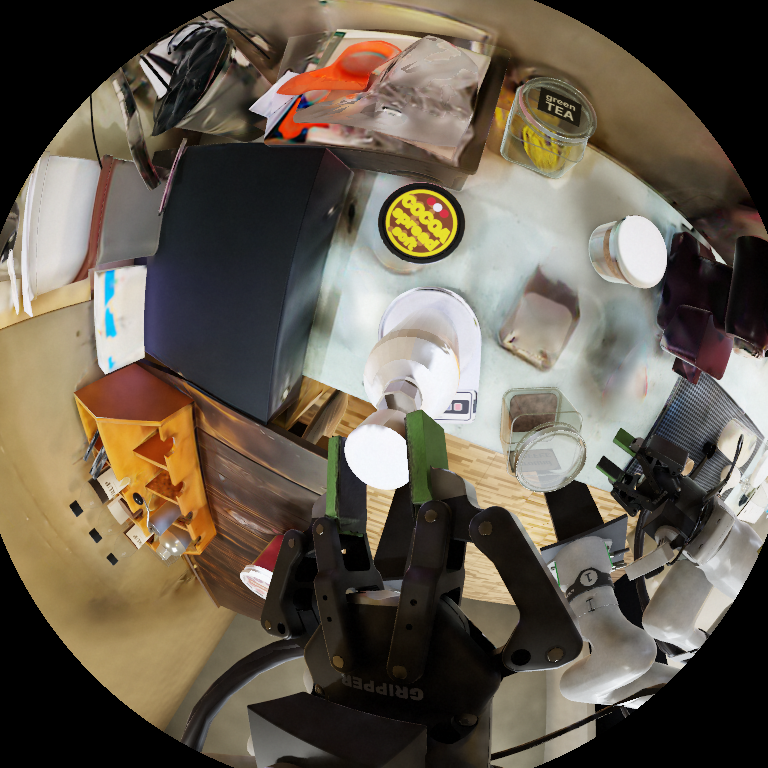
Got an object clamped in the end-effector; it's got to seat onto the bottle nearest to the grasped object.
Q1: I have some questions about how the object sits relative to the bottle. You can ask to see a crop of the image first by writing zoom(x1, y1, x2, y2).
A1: zoom(310, 350, 470, 510)
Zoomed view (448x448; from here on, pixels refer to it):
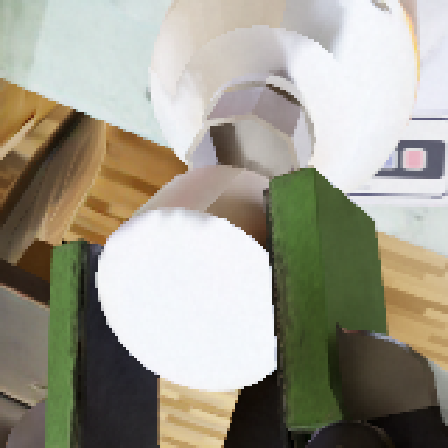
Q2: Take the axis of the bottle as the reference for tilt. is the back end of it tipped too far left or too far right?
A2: left
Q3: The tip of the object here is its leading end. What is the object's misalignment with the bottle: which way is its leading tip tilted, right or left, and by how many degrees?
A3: Right, 9.2 degrees
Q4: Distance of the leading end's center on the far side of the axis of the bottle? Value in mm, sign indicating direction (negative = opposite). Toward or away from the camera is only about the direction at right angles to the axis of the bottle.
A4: -7
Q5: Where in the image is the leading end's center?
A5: (230, 253)
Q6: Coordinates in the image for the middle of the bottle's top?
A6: (243, 168)
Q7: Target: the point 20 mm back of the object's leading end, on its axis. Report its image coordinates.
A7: (187, 309)
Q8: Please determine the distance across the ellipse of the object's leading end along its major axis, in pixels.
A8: 187 px
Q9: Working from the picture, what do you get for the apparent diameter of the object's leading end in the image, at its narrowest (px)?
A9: 156 px
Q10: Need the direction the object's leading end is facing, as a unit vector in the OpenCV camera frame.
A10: [0.36, -0.27, 0.89]
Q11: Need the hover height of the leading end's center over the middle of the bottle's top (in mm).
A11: 43 mm
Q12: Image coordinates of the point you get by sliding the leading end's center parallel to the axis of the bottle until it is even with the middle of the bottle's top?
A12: (268, 149)
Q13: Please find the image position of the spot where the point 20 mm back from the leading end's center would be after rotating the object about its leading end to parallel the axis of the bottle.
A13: (204, 322)
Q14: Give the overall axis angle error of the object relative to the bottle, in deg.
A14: 9.5°
